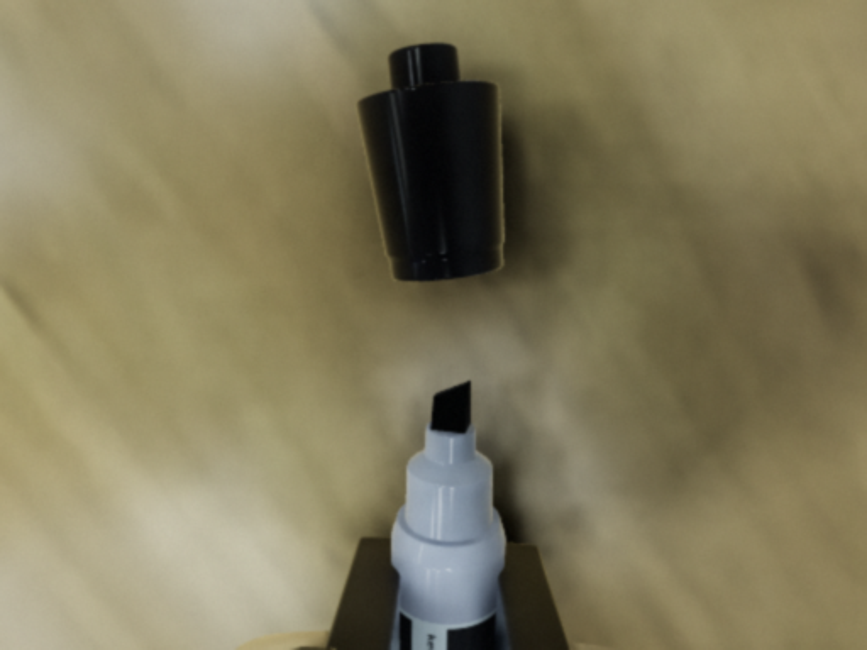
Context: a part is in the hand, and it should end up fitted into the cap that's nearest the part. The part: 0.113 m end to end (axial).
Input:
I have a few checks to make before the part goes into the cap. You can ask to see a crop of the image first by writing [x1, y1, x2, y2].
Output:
[230, 200, 630, 600]
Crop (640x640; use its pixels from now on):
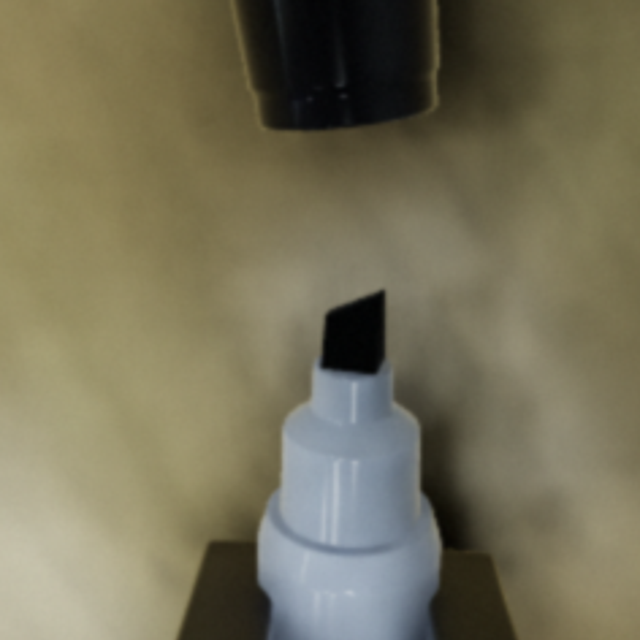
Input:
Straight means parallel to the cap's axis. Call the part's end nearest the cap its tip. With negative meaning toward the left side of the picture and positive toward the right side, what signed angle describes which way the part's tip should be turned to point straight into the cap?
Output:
-8°
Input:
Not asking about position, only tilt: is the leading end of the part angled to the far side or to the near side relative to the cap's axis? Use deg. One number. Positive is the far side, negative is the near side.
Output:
-3
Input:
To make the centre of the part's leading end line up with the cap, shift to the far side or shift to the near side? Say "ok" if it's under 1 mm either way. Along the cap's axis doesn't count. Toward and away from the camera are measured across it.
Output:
far side
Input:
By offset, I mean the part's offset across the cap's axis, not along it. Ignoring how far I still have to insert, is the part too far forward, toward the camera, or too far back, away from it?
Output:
It's too far forward.
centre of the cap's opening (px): [347, 115]
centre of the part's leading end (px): [365, 290]
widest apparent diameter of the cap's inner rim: 153 px
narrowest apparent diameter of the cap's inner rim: 20 px
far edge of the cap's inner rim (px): [346, 106]
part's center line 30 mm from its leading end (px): [357, 599]
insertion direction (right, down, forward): [-0.12, -0.97, -0.21]
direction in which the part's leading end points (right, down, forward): [0.02, -0.97, -0.25]
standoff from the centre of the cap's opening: 14.5 mm
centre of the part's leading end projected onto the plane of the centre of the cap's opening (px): [346, 120]
